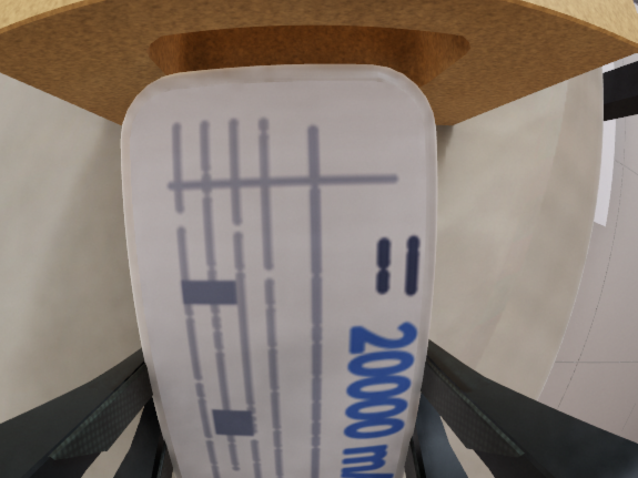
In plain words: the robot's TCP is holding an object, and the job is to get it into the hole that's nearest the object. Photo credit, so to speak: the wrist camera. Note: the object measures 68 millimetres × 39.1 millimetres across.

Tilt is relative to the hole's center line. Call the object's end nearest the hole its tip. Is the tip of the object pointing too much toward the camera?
Yes

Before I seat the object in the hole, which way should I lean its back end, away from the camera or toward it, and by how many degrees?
Toward the camera, by 3.9 degrees.

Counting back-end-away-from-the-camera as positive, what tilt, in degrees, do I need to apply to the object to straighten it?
-3.9 degrees

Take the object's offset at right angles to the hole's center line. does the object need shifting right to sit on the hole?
yes

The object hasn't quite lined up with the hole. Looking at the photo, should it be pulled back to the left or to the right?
It should be pulled back to the right.

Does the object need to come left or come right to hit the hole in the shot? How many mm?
Right, 8.2 mm

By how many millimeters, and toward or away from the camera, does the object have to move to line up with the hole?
2.4 mm toward the camera.

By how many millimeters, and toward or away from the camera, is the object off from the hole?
2.4 mm away from the camera.

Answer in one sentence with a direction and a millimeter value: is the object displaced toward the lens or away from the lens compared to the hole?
It is displaced 2.4 mm away from the lens.
